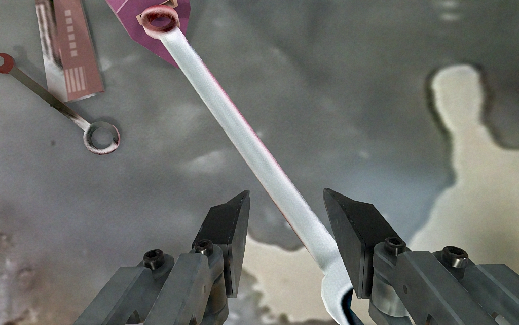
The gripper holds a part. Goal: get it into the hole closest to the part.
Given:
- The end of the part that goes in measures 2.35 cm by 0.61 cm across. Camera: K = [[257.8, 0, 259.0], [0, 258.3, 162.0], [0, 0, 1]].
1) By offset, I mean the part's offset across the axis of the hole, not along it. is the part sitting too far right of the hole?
no

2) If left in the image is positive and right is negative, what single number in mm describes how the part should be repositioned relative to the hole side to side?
-2.8 mm

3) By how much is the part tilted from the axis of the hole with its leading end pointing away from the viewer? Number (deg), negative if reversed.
13

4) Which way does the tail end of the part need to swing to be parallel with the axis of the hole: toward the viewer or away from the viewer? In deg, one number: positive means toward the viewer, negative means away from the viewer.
-13

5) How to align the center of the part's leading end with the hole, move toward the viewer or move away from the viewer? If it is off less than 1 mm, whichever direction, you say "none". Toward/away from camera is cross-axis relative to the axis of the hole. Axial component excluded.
Away

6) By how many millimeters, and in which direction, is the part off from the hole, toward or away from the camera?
5.5 mm toward the camera

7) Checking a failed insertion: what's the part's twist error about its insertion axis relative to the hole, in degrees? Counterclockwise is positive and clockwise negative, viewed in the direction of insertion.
-5°

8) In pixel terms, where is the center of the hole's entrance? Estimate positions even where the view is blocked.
(157, 10)

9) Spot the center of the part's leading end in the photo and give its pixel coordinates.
(152, 10)

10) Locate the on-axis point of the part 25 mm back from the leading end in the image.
(170, 35)

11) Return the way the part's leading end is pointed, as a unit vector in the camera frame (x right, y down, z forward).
[-0.57, -0.79, 0.24]

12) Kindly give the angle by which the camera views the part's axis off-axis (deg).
40 degrees

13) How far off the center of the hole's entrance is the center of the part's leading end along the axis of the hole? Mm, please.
1.6 mm

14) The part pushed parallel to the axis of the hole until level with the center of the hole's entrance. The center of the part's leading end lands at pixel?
(151, 8)

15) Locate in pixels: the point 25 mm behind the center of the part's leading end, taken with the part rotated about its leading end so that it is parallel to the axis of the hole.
(173, 41)
